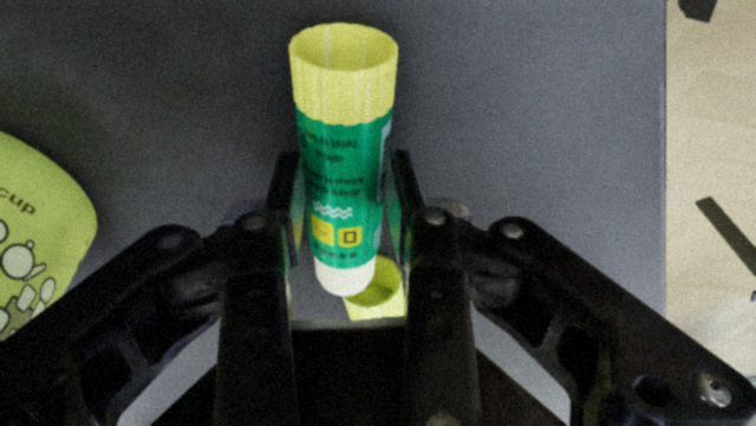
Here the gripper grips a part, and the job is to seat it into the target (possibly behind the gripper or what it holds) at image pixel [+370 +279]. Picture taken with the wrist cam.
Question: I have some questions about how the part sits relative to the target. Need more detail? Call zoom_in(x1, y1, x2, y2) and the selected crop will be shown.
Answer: zoom_in(170, 80, 450, 360)
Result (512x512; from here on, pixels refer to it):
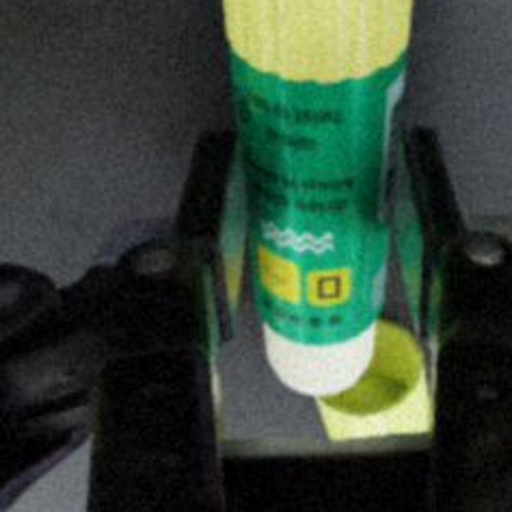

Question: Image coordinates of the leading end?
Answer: (320, 355)

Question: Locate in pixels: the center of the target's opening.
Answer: (365, 364)

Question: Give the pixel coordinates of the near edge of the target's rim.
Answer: (378, 408)

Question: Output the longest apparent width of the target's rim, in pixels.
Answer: 105 px

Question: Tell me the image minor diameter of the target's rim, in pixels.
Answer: 86 px

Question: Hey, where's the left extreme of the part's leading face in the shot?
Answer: (272, 364)

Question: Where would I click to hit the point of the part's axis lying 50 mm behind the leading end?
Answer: (319, 216)

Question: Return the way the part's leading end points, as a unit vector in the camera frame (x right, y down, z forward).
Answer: [-0.06, 0.68, 0.73]

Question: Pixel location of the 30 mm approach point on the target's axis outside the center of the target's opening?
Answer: (348, 293)

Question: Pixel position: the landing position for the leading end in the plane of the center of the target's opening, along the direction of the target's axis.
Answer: (326, 373)

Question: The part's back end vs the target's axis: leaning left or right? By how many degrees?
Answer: Right, 10°
